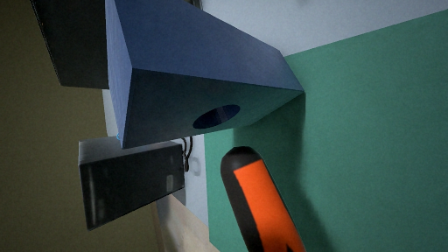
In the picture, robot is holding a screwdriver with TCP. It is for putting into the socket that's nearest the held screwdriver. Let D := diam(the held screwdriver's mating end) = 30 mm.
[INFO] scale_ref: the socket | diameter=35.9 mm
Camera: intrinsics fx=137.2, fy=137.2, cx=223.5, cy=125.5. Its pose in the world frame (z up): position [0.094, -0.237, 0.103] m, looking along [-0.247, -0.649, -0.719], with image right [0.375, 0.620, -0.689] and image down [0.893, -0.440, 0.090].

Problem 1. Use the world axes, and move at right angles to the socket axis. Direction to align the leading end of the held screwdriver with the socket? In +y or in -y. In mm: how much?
1.8 mm -y

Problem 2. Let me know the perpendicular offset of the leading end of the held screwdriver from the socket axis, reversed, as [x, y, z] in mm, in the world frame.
[0.0, -1.8, 2.2]

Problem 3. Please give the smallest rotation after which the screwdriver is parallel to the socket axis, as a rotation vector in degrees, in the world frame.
[0, 2, -2]

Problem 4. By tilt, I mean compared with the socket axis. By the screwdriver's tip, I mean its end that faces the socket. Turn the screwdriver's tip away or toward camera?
toward

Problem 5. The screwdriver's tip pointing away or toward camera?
away

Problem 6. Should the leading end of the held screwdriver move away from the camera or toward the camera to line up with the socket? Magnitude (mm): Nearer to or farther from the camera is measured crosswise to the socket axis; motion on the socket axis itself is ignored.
Unclear from this view: probably between 2.0 mm toward and 8.0 mm away. A closer look or another angle would help.
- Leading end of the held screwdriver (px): (233, 147)
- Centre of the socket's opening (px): (217, 118)
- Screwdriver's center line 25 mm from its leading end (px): (249, 184)
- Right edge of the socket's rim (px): (240, 108)
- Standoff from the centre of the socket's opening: 23.5 mm
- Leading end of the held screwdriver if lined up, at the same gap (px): (229, 148)
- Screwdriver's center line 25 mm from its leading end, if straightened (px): (249, 184)
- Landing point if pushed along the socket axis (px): (220, 116)
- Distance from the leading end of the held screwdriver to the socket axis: 2.8 mm
